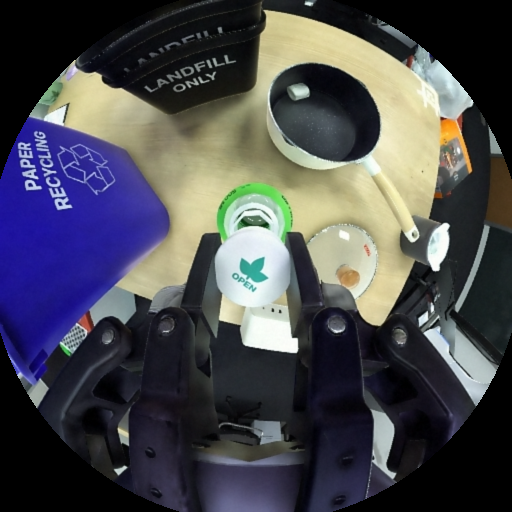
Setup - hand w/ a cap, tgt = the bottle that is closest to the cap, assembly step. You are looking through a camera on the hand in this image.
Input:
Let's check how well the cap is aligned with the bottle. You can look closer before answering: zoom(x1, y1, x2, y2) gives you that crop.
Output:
zoom(190, 210, 320, 340)
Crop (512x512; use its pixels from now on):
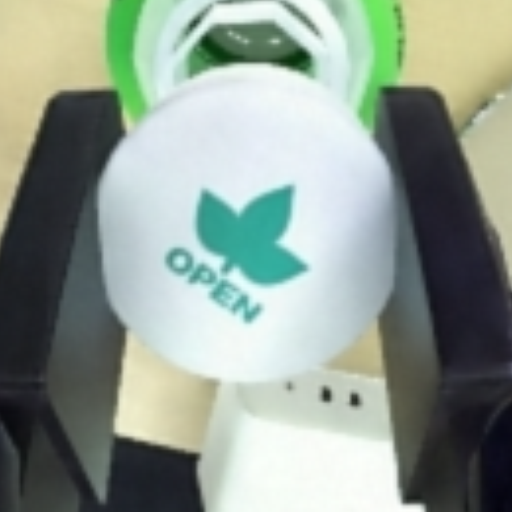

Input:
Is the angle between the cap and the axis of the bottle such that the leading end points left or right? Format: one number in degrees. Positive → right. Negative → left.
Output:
0

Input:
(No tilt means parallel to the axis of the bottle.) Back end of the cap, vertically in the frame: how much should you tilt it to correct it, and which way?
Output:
6°, down

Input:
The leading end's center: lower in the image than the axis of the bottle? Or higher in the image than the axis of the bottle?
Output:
lower

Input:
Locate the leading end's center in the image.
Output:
(251, 189)

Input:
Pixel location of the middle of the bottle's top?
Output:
(248, 94)

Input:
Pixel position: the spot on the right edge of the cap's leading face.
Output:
(376, 190)

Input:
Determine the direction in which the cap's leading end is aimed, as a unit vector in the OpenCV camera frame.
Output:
[0.01, -0.21, 0.98]

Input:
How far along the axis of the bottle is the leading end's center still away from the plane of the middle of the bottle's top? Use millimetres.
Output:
Hard to tell from nearly end-on: about 13 to 24 mm. A look from the side would help.

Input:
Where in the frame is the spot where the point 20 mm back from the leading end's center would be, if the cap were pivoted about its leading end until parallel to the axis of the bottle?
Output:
(245, 261)

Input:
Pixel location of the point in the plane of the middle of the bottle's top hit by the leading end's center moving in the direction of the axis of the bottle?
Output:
(254, 147)

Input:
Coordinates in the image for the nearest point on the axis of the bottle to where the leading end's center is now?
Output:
(243, 127)
